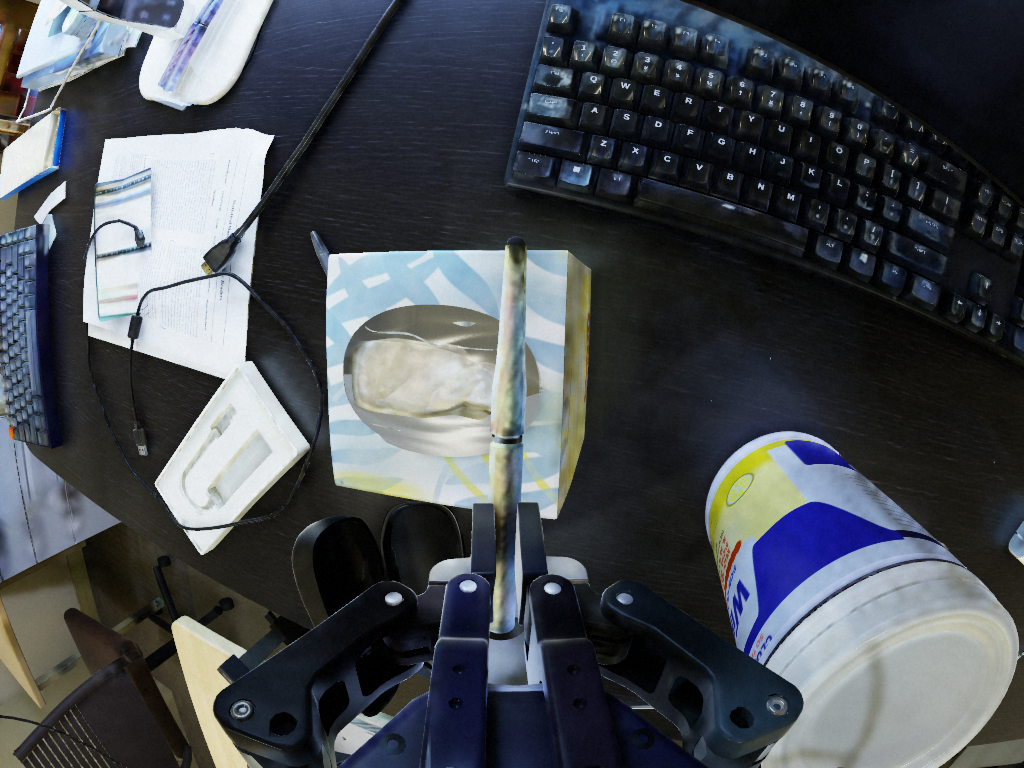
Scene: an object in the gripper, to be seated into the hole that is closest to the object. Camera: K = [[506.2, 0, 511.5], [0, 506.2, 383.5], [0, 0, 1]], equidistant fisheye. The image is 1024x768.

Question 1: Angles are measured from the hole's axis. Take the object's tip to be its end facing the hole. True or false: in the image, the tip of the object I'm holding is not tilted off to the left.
False
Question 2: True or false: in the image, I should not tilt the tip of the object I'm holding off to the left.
True
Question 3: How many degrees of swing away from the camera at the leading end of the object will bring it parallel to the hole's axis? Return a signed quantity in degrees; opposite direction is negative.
-1.2
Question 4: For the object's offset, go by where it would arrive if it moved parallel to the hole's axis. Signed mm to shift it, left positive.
-1.7 mm
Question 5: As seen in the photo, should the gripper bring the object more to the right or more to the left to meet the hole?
It should bring it more to the right.
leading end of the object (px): (499, 626)
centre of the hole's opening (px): (504, 627)
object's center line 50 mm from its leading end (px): (504, 507)
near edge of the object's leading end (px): (501, 635)
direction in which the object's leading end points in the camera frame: [-0.04, 0.99, 0.14]
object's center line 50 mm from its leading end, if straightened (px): (479, 507)
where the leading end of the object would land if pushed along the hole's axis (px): (500, 629)
